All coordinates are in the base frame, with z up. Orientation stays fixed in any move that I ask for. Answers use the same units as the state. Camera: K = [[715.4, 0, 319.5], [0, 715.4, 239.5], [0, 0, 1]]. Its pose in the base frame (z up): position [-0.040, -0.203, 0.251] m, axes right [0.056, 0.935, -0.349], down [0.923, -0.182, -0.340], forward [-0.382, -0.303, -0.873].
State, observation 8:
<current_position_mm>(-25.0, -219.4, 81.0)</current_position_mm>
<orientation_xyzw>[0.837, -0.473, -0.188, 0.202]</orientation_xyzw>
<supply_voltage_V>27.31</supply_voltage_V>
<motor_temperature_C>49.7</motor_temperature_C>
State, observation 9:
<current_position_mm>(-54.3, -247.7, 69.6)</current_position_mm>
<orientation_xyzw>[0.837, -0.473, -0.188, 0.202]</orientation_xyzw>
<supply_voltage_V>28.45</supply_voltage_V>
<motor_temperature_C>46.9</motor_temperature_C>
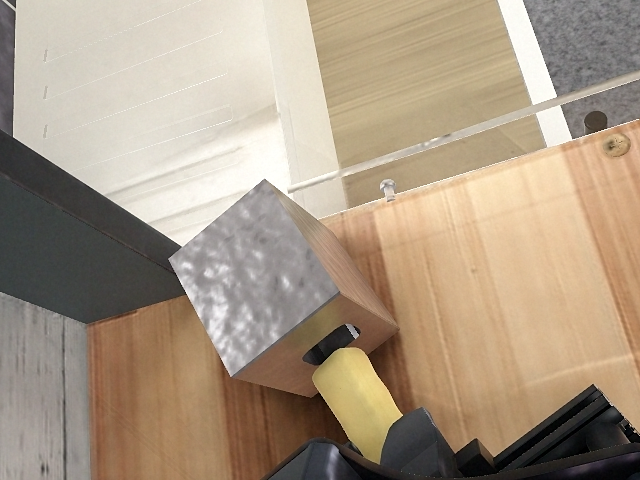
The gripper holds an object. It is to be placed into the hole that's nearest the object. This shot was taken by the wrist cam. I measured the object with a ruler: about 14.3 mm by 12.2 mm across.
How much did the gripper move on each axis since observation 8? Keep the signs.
(-29.3, -28.3, -11.4)
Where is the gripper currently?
(-54.3, -247.7, 69.6)
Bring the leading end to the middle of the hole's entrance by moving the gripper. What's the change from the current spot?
(-4.1, -0.4, -0.5)
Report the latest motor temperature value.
46.9 C
